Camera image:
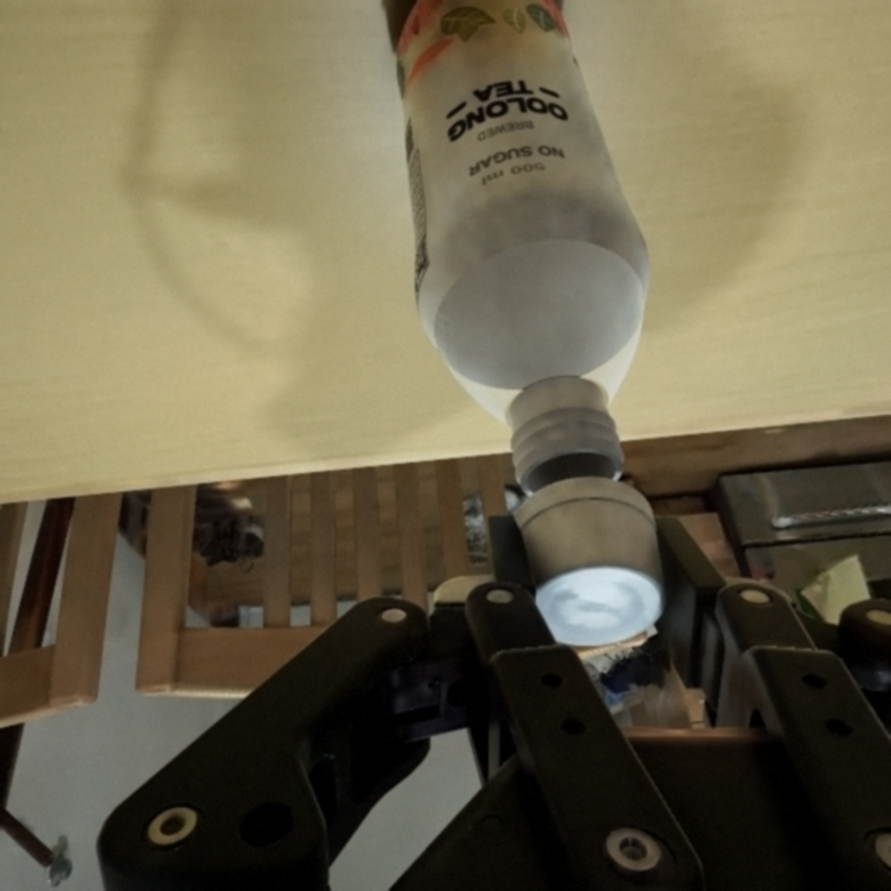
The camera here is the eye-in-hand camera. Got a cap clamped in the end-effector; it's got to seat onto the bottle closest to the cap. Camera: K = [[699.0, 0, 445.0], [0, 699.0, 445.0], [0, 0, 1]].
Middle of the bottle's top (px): (571, 477)
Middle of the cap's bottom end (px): (581, 526)
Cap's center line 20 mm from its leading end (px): (593, 596)
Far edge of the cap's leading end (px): (589, 568)
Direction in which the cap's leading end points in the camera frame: [0.01, -0.66, 0.75]
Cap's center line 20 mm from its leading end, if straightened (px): (598, 607)
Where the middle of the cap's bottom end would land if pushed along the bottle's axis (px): (571, 479)

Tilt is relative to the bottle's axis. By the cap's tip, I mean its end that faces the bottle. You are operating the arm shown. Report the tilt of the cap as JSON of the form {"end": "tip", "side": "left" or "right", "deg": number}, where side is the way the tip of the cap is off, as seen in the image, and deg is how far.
{"end": "tip", "side": "right", "deg": 1.6}

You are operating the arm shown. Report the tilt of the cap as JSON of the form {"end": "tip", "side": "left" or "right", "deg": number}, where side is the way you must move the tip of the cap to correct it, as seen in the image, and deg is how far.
{"end": "tip", "side": "left", "deg": 1.6}

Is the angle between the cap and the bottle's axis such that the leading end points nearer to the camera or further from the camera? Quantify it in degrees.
Further, 15.4°

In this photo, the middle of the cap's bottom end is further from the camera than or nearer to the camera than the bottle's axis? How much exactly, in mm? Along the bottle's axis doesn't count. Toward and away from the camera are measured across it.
Further, 1 mm

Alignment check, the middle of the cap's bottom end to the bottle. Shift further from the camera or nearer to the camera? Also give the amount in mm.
Nearer, 1 mm

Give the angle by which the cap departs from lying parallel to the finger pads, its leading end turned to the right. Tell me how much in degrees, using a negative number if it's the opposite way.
0.1
